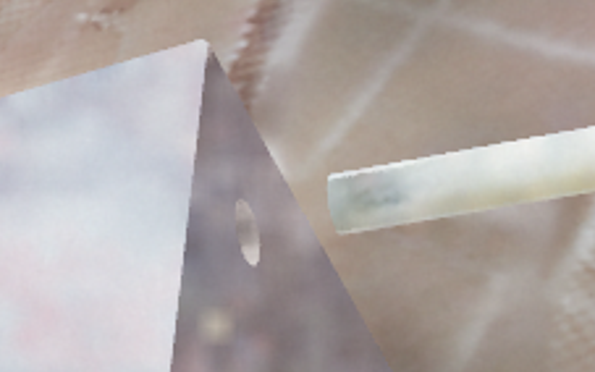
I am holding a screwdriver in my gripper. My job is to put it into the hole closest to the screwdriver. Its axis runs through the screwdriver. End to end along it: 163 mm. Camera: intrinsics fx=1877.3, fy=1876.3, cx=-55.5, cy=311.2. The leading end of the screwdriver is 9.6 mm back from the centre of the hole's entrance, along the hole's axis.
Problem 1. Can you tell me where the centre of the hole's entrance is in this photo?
[247, 231]

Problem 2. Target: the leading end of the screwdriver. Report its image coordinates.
[334, 205]

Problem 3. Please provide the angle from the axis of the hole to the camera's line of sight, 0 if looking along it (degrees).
72°

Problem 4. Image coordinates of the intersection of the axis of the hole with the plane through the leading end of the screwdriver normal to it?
[335, 211]

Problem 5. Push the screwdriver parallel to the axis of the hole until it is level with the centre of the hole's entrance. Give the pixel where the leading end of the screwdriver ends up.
[246, 226]

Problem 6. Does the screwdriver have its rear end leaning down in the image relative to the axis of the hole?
yes

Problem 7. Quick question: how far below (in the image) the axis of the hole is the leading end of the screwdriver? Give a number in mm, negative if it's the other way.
-1

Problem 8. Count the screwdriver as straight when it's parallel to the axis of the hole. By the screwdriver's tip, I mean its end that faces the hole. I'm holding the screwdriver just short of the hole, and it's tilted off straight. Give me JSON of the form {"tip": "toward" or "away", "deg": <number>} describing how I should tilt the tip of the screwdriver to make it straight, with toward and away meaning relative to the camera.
{"tip": "away", "deg": 5}

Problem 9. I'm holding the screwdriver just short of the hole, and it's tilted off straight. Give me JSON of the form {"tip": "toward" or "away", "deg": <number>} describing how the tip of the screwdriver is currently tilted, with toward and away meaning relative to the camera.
{"tip": "toward", "deg": 5}
